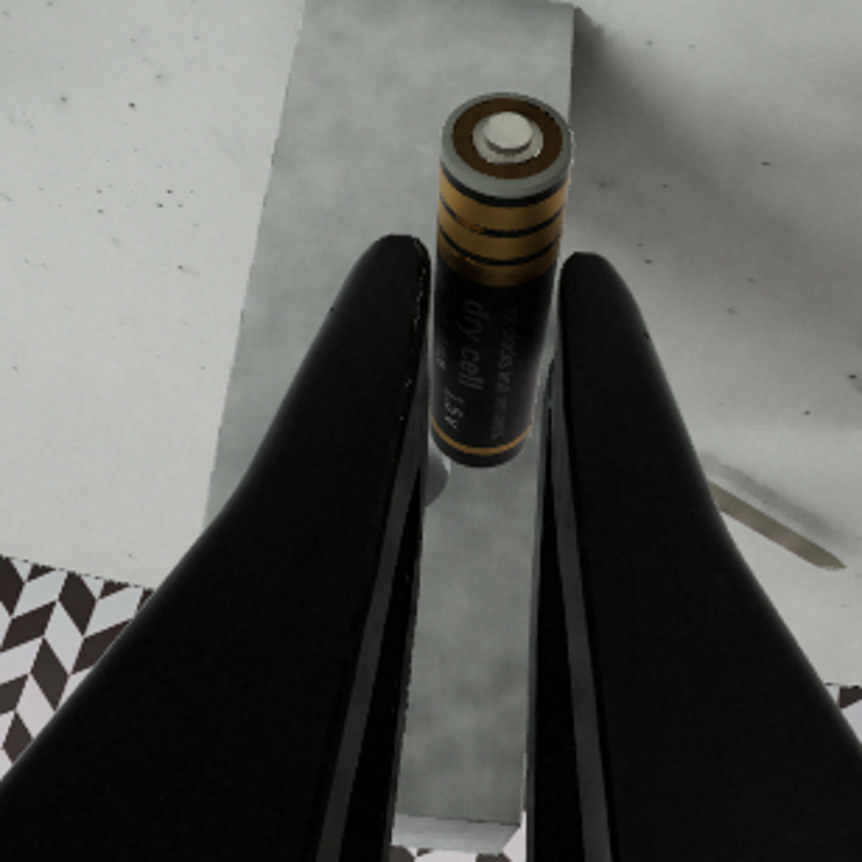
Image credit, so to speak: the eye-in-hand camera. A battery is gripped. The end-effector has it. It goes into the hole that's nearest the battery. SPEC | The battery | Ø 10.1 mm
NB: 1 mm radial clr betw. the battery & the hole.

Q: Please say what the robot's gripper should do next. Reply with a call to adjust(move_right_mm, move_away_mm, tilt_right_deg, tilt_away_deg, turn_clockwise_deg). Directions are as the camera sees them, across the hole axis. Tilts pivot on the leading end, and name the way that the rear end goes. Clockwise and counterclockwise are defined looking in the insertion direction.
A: adjust(-8.6, 2.9, 0, -8, 0)

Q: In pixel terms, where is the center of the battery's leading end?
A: (479, 430)

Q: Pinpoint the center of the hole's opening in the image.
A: (395, 464)

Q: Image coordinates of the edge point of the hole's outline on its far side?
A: (399, 415)

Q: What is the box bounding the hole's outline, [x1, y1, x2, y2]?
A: [341, 415, 449, 515]

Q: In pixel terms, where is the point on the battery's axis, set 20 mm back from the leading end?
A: (491, 313)

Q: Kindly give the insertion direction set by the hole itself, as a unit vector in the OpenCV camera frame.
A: [-0.02, 0.60, 0.80]

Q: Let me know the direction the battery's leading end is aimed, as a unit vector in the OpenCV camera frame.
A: [-0.02, 0.70, 0.71]

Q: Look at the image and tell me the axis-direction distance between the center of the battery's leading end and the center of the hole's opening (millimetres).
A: 18.3

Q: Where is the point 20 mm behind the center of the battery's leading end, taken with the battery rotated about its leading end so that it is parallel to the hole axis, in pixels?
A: (492, 340)

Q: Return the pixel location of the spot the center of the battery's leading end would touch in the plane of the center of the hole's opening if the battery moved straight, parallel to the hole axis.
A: (471, 493)
